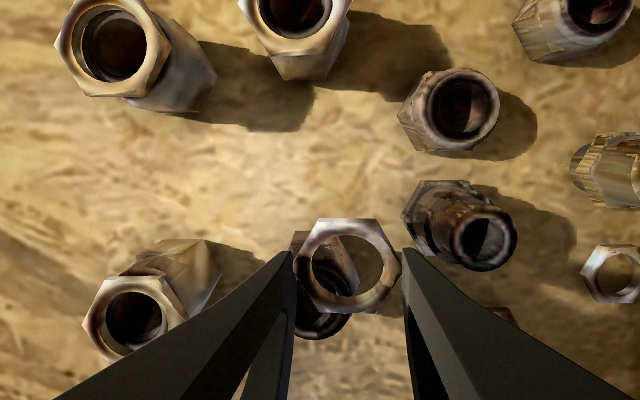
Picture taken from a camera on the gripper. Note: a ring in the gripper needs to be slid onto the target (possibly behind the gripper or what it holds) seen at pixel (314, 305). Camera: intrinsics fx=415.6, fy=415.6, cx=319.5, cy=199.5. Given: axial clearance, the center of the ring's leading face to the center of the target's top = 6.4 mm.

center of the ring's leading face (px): (347,263)
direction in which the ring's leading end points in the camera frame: [0.08, -0.26, 0.96]
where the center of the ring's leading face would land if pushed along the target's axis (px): (345,257)
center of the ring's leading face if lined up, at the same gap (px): (314,313)
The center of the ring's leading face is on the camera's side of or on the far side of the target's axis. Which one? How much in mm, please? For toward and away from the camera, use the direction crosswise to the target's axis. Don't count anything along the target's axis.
camera's side, 12.9 mm
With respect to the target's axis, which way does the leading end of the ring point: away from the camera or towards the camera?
towards
